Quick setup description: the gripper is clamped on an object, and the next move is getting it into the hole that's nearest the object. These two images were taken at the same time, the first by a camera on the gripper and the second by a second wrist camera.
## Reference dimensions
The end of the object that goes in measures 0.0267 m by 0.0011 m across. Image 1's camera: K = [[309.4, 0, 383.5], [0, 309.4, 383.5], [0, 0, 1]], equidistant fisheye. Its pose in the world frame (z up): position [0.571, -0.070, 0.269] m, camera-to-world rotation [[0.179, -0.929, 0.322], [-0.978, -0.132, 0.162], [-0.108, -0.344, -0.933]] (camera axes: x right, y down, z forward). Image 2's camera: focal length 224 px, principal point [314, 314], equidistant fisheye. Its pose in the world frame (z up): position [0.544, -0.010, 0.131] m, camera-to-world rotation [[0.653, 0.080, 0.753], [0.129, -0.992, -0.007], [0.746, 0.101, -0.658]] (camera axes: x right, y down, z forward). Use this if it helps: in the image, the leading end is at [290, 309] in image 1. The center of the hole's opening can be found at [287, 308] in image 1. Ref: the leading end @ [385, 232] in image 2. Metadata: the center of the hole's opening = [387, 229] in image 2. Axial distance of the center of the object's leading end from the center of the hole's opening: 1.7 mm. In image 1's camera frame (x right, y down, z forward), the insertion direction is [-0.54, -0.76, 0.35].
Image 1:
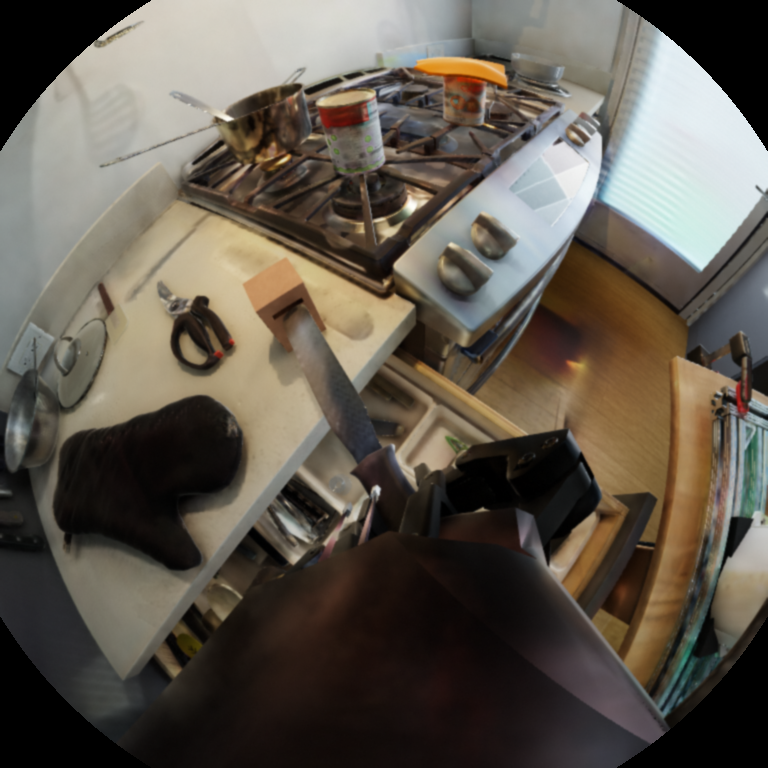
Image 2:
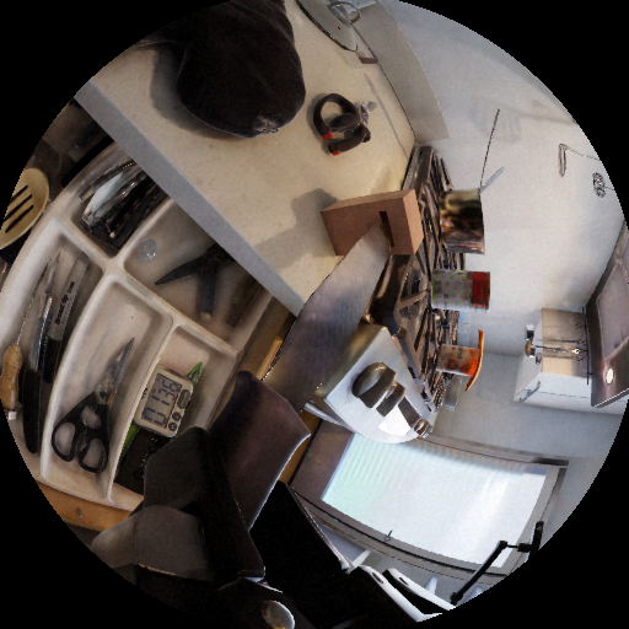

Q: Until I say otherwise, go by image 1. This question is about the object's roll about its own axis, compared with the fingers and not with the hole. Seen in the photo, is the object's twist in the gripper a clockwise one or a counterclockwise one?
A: It's a counterclockwise twist.

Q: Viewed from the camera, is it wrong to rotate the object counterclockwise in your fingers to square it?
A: Yes

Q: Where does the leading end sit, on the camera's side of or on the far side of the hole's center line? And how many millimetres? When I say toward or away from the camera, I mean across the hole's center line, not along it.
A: 1.6 mm to the far side

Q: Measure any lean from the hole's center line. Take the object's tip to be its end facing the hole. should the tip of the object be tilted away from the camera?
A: no

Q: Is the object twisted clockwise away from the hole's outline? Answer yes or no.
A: No

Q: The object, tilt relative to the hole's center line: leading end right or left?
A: right

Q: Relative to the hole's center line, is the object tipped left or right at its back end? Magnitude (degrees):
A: 2° left
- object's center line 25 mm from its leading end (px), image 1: [299, 326]
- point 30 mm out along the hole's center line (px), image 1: [301, 331]
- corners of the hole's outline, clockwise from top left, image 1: [271, 316], [301, 297], [304, 301], [273, 320]
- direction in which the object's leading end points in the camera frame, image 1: [-0.49, -0.71, 0.51]
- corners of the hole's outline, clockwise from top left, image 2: [379, 211], [386, 210], [395, 247], [388, 247]
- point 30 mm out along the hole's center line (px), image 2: [373, 244]
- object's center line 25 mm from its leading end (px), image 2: [379, 243]
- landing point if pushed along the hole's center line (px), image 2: [386, 231]
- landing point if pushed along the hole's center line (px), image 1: [289, 308]
